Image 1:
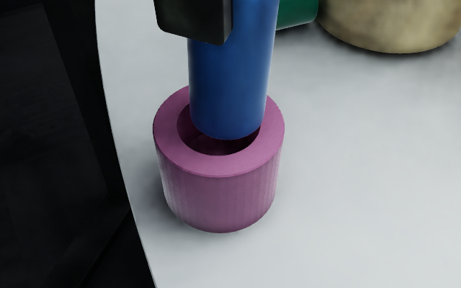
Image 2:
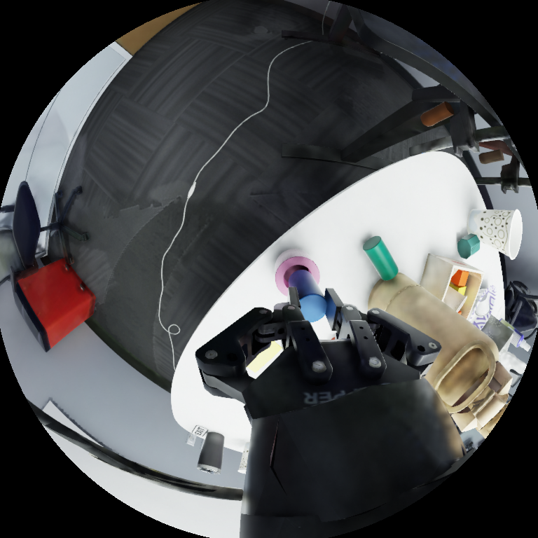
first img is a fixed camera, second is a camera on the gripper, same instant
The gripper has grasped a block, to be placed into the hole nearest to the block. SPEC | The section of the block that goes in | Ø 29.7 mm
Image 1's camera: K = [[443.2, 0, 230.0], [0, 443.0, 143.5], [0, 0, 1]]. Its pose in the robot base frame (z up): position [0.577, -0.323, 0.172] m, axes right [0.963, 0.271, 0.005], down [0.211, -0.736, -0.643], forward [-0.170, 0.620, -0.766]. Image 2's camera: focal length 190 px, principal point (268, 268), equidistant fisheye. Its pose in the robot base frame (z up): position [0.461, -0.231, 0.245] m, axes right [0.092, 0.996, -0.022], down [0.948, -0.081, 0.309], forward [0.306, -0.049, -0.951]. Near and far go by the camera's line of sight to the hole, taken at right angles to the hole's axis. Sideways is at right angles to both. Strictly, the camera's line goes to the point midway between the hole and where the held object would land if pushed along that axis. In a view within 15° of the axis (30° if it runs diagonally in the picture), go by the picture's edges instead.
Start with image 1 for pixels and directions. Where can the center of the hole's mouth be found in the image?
(218, 122)

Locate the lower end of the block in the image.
(227, 113)

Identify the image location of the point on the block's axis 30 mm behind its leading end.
(229, 52)

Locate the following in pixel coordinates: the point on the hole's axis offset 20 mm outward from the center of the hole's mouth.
(217, 85)

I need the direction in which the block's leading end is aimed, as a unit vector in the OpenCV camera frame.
[-0.03, 0.65, 0.76]

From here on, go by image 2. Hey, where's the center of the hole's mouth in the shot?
(297, 278)

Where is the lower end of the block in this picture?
(301, 281)

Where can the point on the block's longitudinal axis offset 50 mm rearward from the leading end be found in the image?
(309, 302)

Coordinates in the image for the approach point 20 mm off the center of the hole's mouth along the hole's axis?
(300, 285)

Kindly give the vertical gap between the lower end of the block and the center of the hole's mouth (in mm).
3 mm

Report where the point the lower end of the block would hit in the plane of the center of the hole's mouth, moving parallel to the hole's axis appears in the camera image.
(300, 280)

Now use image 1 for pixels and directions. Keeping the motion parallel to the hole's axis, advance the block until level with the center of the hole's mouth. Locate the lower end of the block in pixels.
(227, 118)

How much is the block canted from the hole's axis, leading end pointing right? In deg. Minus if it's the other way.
-1

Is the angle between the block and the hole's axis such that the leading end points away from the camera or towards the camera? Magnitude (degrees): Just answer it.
0°

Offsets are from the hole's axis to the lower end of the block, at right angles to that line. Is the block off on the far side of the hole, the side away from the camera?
Yes

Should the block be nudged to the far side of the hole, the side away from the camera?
No
